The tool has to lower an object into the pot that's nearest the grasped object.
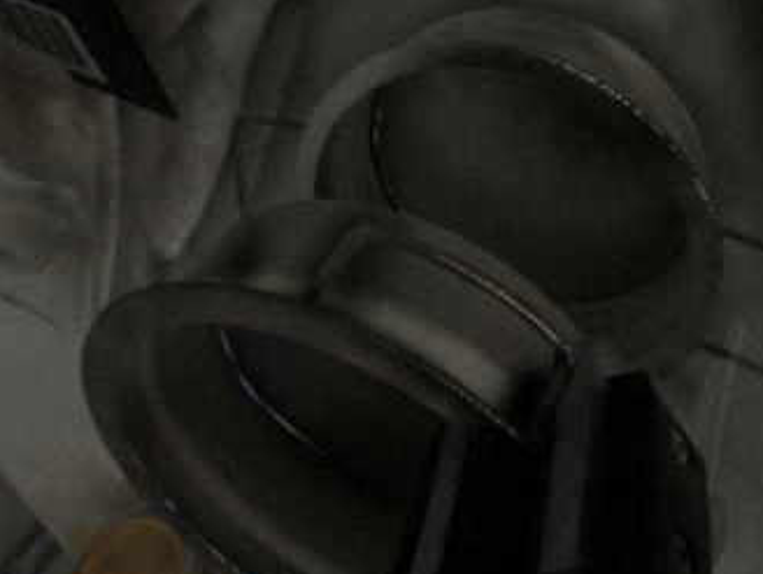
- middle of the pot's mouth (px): [488, 243]
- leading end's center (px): [401, 371]
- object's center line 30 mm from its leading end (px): [326, 515]
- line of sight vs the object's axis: 57 degrees
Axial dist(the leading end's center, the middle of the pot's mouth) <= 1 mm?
no
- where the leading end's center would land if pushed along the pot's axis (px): [466, 246]
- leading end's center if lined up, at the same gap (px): [426, 369]
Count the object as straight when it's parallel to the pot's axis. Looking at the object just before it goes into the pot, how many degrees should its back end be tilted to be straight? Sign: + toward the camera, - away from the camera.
+6°
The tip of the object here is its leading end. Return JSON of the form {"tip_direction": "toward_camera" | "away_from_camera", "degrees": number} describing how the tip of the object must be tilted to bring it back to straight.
{"tip_direction": "away_from_camera", "degrees": 6}
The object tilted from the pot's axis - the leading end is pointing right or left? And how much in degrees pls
0 degrees
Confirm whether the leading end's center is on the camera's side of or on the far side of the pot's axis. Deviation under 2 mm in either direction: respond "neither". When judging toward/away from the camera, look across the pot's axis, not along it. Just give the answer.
far side
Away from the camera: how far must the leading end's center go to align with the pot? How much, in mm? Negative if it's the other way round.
-4.0
